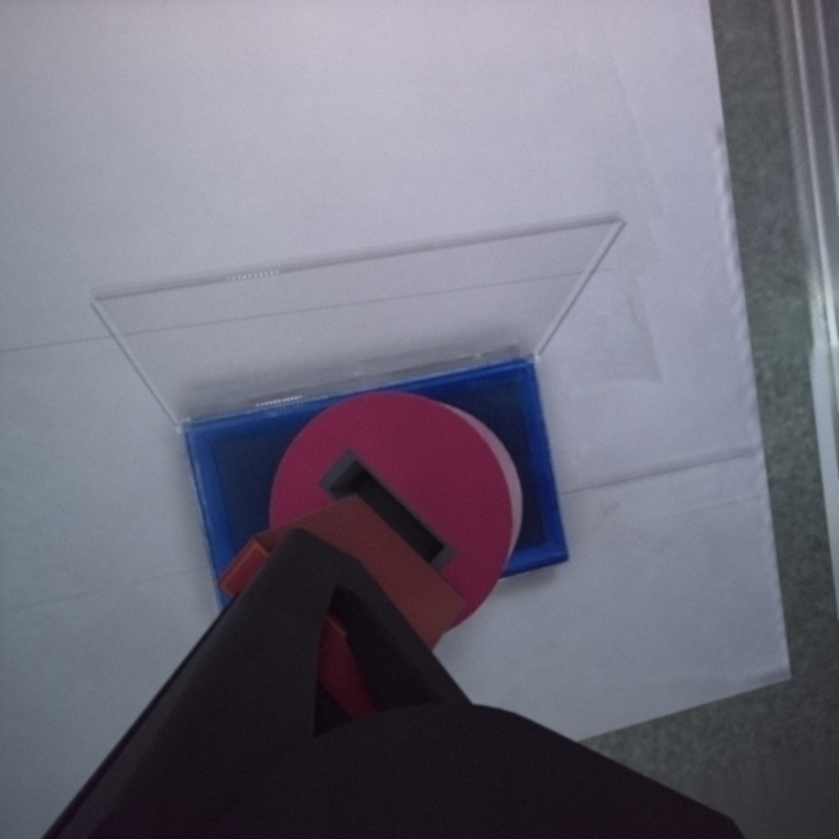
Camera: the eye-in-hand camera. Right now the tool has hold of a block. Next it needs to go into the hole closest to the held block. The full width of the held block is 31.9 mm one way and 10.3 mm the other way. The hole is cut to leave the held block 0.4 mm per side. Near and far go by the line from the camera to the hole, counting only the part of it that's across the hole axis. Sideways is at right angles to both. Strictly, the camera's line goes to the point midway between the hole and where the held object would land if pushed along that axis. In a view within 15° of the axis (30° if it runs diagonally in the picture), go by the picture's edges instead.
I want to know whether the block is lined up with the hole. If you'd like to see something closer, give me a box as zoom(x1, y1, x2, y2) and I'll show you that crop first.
zoom(290, 410, 620, 740)
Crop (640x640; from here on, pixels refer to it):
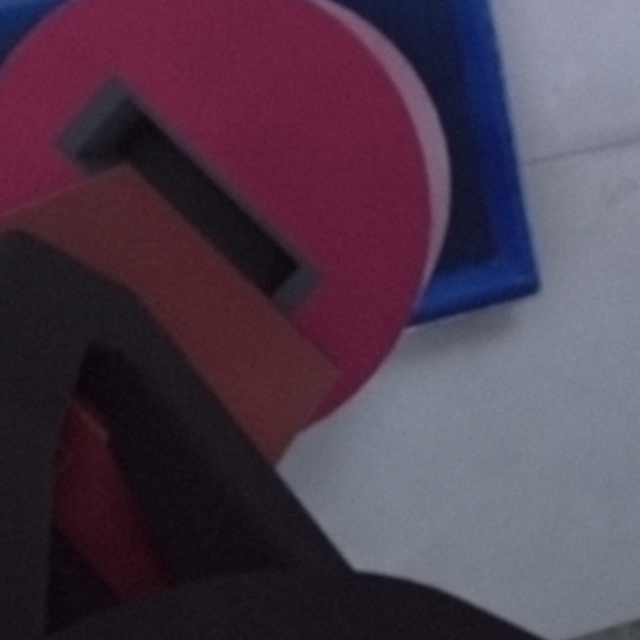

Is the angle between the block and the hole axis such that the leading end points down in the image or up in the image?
up

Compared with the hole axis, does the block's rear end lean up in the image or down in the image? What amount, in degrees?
down, 2°

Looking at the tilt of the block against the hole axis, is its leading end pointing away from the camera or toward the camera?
toward

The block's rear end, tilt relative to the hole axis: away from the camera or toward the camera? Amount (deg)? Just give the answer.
away, 5°

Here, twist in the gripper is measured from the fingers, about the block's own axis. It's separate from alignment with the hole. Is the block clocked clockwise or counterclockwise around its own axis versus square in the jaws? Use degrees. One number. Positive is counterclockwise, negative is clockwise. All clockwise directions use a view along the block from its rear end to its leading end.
+1

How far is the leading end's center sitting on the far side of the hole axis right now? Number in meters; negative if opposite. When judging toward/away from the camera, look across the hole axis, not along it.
-0.0060

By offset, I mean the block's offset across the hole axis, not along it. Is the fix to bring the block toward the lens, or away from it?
Away from the lens, 6.0 mm.
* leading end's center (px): [206, 294]
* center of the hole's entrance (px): [184, 208]
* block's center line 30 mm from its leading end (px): [98, 382]
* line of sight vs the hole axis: 17°
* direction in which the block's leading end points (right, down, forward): [0.28, -0.04, 0.96]

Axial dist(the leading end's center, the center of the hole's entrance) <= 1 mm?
no
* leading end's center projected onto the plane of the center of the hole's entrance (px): [259, 257]
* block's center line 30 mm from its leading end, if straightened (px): [119, 356]
